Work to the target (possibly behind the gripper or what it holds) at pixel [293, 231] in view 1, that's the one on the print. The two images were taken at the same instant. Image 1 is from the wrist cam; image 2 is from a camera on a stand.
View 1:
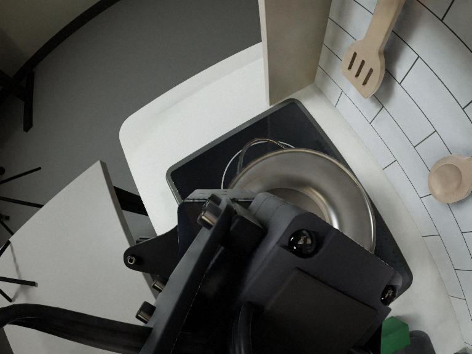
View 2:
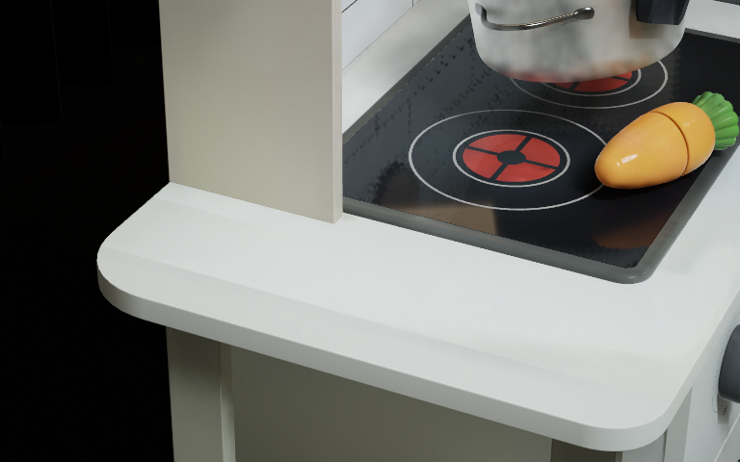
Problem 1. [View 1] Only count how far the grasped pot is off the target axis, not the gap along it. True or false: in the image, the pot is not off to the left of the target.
False
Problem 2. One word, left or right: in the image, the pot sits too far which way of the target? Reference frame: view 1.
left
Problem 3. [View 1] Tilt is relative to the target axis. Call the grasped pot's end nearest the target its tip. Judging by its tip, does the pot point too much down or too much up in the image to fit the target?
down
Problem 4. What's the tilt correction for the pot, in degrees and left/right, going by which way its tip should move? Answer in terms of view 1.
12° right
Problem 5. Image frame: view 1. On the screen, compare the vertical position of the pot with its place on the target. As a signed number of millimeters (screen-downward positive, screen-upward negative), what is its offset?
+3.7 mm
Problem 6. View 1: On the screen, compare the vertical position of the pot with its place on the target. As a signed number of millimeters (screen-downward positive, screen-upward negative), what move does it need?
-3.7 mm
